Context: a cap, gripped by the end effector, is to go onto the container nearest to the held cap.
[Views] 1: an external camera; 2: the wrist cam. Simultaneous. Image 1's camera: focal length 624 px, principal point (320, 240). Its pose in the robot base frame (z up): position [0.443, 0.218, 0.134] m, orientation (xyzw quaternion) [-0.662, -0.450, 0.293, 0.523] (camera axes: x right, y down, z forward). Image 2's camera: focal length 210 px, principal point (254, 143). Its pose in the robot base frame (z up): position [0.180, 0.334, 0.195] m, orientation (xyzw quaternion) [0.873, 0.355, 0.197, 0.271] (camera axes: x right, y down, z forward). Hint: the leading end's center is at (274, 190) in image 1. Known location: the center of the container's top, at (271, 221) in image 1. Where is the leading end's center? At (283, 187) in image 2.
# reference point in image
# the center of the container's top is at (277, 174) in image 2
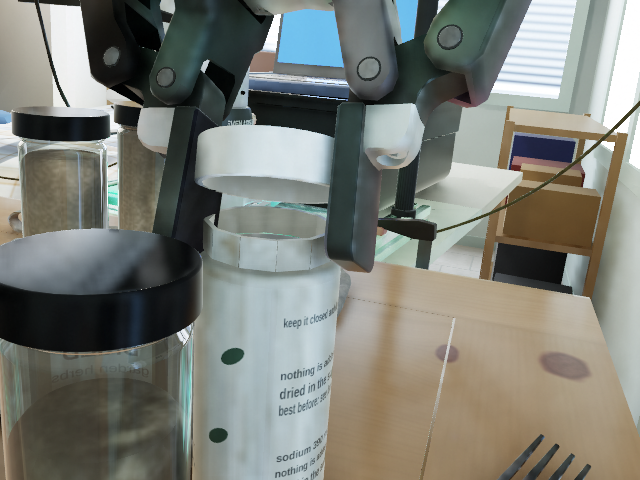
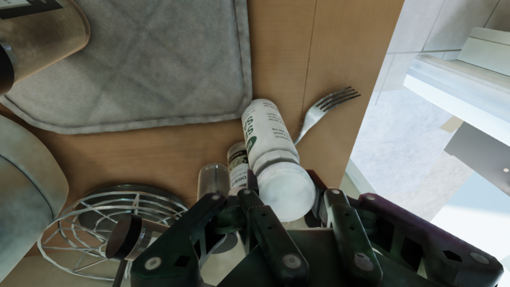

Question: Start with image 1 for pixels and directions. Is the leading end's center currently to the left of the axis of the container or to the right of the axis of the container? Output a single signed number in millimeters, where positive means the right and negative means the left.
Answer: 0

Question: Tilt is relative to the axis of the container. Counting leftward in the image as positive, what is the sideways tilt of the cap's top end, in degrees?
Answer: -2°

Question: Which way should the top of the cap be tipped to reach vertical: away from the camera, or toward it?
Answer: toward

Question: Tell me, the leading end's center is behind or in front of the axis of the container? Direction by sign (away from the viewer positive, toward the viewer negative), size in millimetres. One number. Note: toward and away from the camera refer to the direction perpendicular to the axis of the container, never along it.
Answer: -4

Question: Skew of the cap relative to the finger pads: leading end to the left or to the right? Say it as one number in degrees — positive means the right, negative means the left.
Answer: 0
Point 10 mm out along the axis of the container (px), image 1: (273, 185)
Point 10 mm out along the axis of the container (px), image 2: (281, 184)
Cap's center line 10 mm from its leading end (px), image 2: (285, 195)
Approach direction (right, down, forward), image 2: [-0.15, -0.61, 0.78]
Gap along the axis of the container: 10 mm
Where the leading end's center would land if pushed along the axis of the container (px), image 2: (279, 178)
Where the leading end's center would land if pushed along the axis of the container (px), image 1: (272, 226)

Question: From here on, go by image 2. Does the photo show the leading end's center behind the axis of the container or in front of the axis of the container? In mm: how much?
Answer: Behind, 4 mm

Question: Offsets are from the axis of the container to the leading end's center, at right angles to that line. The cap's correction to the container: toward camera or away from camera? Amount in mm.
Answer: Toward camera, 4 mm.
